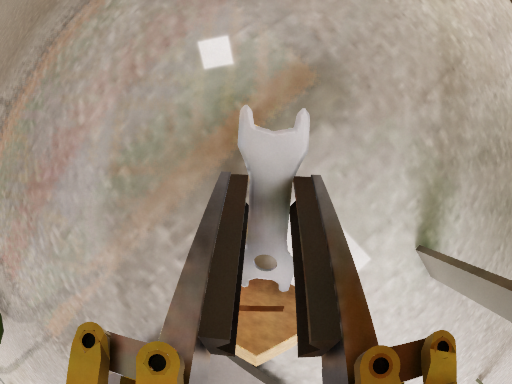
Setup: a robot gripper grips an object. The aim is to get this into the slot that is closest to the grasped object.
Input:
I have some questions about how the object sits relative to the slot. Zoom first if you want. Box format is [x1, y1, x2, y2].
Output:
[110, 124, 370, 384]
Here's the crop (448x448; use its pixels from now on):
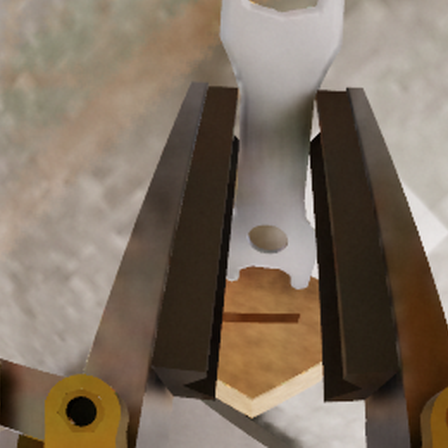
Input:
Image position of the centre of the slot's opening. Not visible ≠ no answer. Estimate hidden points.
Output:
(254, 318)
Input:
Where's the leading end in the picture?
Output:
(264, 284)
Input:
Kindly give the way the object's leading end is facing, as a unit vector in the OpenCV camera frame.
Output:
[-0.03, 0.89, 0.46]
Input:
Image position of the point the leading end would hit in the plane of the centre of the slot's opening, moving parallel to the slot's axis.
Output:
(263, 294)
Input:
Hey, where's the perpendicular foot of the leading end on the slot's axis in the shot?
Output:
(254, 308)
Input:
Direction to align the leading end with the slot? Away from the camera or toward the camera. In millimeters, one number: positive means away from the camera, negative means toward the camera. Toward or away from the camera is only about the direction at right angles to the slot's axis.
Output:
-10.4
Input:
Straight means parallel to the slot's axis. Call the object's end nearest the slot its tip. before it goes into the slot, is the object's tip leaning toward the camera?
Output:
yes
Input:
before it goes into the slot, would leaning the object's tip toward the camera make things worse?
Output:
yes
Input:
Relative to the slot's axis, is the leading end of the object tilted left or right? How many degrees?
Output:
left, 0.8°
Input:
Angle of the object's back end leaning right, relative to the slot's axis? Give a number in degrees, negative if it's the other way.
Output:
0.8
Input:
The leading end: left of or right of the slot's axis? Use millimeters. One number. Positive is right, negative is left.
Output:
3.1
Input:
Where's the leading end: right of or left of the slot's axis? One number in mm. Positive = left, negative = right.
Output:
-3.1
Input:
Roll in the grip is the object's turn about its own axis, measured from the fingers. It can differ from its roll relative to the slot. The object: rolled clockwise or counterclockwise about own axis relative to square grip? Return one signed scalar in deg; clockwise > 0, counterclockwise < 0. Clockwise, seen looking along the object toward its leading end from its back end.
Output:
6.2
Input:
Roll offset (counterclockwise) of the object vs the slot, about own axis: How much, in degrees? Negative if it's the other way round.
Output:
-7.4
